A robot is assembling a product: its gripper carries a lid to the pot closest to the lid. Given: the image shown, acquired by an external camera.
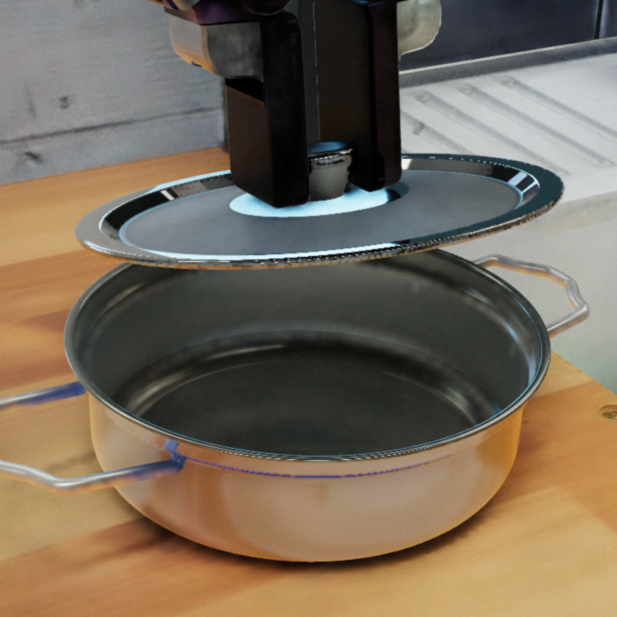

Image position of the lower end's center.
[321, 214]

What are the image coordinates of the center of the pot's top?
[309, 327]

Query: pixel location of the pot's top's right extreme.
[551, 335]

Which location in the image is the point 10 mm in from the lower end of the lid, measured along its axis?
[316, 166]

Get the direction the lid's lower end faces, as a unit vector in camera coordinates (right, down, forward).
[0.08, 0.96, 0.27]

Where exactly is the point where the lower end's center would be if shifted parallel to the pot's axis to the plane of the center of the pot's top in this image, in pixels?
[317, 315]

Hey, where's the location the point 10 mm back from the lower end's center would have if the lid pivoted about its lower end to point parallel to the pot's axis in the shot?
[322, 168]

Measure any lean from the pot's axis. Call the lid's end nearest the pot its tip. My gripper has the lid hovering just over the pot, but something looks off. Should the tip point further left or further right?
Further left.

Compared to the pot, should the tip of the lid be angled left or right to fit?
Left.

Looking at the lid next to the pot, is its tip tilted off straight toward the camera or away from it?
Its tip is tilted off toward the camera.

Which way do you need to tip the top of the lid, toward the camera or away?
toward

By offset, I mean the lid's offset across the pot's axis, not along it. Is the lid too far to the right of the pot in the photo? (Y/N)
Y

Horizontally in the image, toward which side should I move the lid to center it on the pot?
The left.

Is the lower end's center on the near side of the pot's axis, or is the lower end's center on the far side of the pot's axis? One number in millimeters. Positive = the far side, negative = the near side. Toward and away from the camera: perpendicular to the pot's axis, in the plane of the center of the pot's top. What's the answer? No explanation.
6

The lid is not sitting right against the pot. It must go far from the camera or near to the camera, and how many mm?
Near to the camera, by 6 mm.
